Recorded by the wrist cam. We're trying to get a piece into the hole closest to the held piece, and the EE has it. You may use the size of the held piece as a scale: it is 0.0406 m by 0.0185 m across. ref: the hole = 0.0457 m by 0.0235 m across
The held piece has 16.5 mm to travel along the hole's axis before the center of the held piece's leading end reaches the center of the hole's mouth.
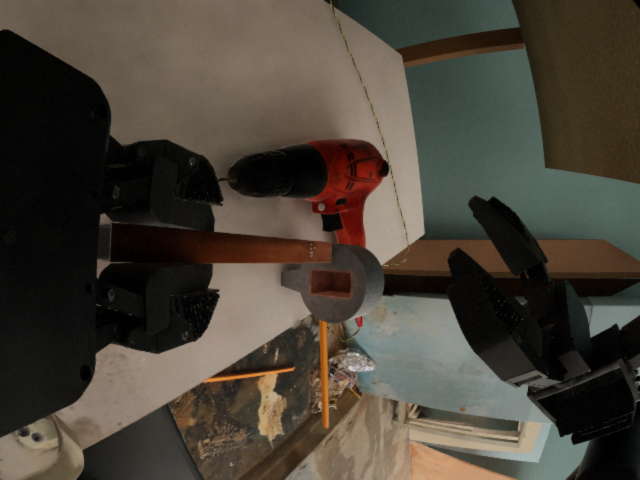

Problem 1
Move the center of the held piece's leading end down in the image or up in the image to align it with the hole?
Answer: down
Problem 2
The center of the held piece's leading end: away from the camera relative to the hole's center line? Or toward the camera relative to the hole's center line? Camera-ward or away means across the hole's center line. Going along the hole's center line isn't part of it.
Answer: away
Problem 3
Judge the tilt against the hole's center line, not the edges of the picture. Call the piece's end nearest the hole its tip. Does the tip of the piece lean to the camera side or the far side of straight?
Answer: It leans to the far side, by 3.0°.
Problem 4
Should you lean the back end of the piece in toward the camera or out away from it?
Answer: away
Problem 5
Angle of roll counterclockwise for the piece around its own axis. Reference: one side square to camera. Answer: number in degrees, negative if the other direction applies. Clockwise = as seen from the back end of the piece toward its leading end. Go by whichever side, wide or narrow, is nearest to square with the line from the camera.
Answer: 0.4
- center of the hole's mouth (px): x=330, y=283
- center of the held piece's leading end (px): x=313, y=252
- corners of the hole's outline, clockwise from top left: x=311, y=270, x=351, y=272, x=350, y=298, x=311, y=293
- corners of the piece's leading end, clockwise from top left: x=296, y=242, x=332, y=242, x=331, y=262, x=296, y=261
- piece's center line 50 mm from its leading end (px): x=279, y=250
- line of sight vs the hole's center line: 34.0°
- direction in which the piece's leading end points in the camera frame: [0.54, 0.05, 0.84]
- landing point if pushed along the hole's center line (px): x=323, y=252
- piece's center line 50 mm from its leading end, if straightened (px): x=276, y=250
